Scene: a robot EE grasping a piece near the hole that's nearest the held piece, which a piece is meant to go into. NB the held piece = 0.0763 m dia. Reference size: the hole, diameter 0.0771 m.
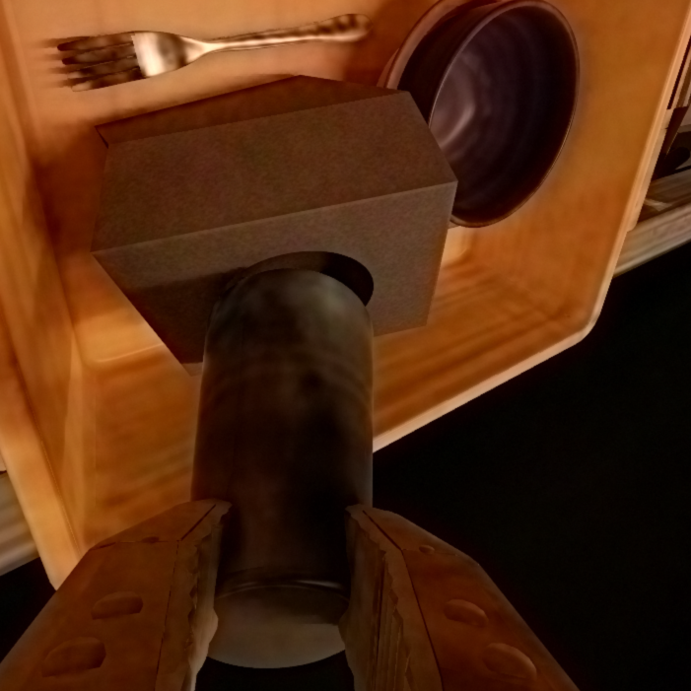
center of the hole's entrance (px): [297, 301]
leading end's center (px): [290, 339]
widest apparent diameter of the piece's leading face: 166 px
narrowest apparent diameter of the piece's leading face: 131 px
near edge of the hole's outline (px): [290, 252]
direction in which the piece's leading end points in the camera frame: [-0.05, -0.49, 0.87]
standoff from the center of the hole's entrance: 19.9 mm
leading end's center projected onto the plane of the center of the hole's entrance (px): [284, 302]
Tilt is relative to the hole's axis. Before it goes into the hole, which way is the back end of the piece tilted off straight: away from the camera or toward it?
The back end is tilted 22.5° toward the camera.
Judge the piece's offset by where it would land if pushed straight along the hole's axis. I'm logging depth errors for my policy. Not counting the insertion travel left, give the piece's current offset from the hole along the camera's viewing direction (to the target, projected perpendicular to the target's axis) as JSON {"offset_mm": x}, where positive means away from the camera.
{"offset_mm": -1.8}
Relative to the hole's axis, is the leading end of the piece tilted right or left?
right
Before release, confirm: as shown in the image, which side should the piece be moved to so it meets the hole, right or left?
Right
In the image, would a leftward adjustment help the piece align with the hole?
No
